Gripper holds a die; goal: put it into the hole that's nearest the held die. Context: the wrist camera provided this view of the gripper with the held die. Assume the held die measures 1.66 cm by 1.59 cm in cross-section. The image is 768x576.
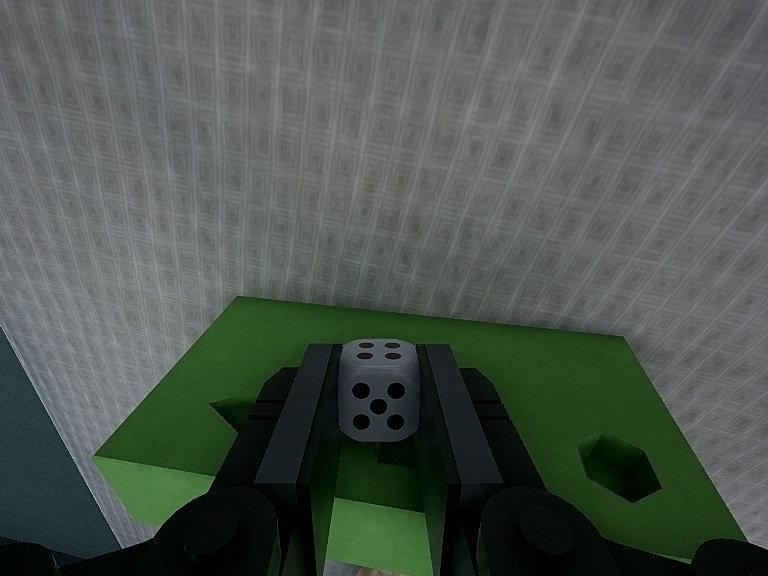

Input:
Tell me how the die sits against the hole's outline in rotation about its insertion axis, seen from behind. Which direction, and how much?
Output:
Counterclockwise, 9.1 degrees
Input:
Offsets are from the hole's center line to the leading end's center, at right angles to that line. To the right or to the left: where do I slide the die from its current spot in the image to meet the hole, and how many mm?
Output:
To the right, 9 mm
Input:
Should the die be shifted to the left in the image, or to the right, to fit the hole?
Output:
It should be shifted to the right.
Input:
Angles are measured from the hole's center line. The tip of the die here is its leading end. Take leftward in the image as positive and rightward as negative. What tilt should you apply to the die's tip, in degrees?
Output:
1.7°
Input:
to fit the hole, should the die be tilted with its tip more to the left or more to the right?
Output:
left
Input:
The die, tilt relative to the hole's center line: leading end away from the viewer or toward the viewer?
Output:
Toward
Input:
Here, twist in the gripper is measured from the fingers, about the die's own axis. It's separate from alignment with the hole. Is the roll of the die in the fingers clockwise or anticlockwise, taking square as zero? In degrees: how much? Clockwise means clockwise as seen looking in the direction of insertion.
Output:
Clockwise, 0.3°
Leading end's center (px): (378, 421)
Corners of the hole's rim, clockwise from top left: (384, 400), (454, 409), (454, 475), (372, 461)
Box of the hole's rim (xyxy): [372, 400, 454, 475]
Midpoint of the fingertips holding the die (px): (379, 400)
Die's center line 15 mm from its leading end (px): (379, 357)
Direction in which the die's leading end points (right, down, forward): [-0.01, 0.98, 0.22]
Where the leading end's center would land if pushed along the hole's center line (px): (378, 433)
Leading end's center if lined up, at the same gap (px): (417, 421)
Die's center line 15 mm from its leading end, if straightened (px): (379, 372)
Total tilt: 19.8°
